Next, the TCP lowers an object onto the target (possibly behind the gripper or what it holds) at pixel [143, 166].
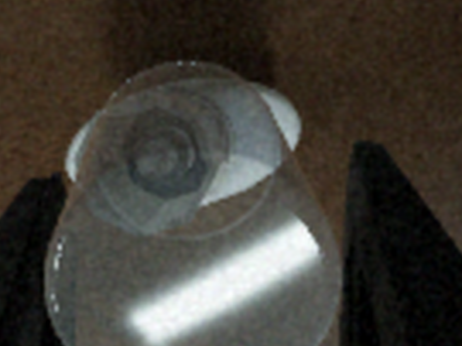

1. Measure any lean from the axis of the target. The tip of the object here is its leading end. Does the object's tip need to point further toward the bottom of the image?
Yes
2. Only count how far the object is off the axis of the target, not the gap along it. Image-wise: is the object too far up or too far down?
Too far up
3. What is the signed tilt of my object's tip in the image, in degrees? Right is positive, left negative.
-7°
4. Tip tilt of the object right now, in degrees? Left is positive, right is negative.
+7°
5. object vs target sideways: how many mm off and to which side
9 mm, right
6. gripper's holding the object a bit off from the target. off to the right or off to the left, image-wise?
to the right
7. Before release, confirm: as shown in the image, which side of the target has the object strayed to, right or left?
Right
